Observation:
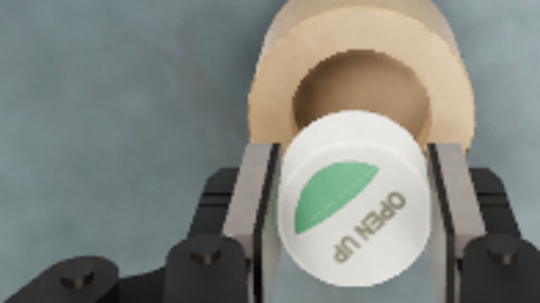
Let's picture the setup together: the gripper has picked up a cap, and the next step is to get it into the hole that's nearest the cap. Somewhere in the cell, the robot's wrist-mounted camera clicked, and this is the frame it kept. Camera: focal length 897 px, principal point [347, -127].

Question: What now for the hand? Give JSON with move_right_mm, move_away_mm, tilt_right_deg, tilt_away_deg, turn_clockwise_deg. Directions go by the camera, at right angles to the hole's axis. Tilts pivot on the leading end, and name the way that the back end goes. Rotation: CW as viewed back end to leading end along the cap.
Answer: {"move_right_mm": 1.8, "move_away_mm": -6.2, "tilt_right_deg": -1, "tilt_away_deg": 0, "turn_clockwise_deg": 0}
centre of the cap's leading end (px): [353, 181]
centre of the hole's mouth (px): [360, 117]
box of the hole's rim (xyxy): [290, 49, 431, 184]
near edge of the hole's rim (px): [359, 49]
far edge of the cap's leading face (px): [355, 250]
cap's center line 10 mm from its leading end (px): [354, 206]
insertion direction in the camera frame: [0.00, -0.14, 0.99]
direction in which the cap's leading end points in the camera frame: [-0.01, -0.14, 0.99]
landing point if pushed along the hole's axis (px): [353, 143]
